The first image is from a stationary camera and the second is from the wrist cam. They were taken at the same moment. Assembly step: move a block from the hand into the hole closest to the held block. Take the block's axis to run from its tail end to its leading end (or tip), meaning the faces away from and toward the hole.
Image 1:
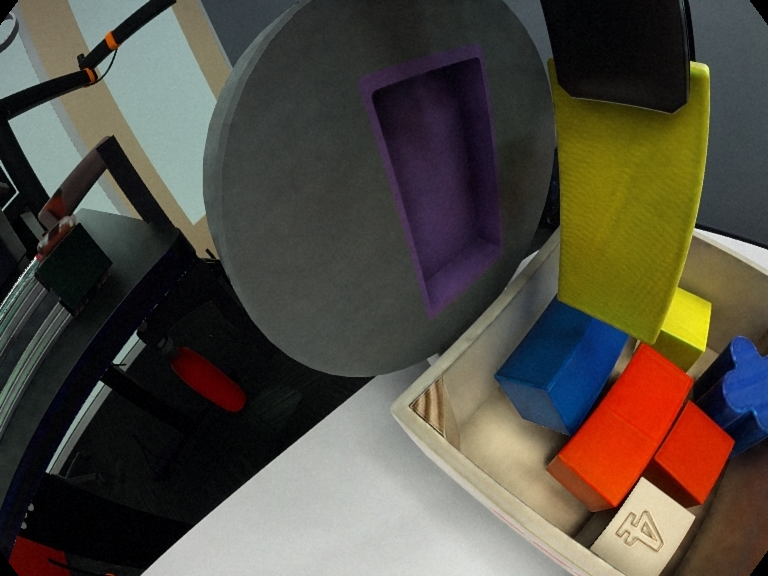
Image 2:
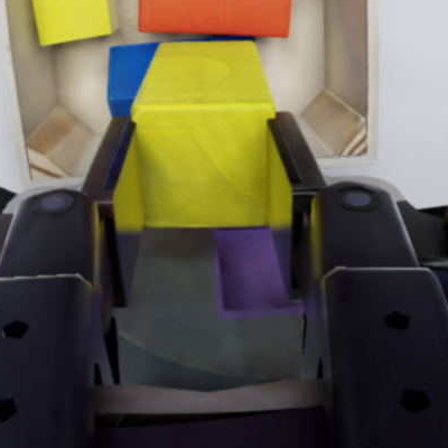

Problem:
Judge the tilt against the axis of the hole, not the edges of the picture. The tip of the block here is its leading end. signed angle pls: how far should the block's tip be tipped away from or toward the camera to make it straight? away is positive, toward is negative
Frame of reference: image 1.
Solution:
-3°

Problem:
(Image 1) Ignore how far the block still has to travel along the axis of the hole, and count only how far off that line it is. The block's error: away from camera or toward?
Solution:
Away from the camera.

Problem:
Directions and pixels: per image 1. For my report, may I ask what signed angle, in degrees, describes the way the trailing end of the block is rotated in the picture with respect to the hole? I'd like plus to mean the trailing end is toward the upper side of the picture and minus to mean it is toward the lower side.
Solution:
+5°

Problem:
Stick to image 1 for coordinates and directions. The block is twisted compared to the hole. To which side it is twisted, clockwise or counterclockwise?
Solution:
Clockwise

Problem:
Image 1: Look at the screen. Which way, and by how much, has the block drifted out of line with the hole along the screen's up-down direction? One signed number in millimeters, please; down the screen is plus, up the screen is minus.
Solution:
-13 mm
